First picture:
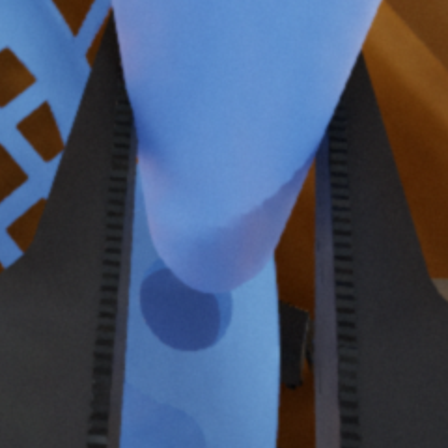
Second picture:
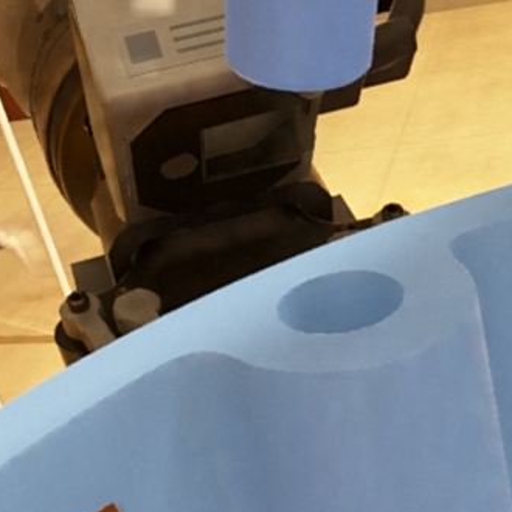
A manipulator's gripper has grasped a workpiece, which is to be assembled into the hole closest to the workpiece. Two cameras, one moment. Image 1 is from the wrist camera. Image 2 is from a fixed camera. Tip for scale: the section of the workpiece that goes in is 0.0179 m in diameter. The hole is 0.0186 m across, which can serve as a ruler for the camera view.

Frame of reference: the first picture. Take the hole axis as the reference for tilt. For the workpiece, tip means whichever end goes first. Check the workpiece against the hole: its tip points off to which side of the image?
Right
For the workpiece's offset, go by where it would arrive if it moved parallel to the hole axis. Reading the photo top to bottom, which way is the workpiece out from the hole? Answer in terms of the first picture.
Toward the top
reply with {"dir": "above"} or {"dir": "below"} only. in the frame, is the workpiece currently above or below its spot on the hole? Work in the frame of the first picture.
{"dir": "above"}
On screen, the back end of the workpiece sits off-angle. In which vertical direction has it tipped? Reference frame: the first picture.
Down
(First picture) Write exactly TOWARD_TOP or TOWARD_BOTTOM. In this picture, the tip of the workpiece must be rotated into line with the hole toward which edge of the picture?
TOWARD_BOTTOM
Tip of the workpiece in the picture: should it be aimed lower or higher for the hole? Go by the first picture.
lower
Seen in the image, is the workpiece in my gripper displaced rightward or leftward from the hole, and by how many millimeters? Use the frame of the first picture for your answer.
Leftward, 1.2 mm
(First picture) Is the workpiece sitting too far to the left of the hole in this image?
Yes
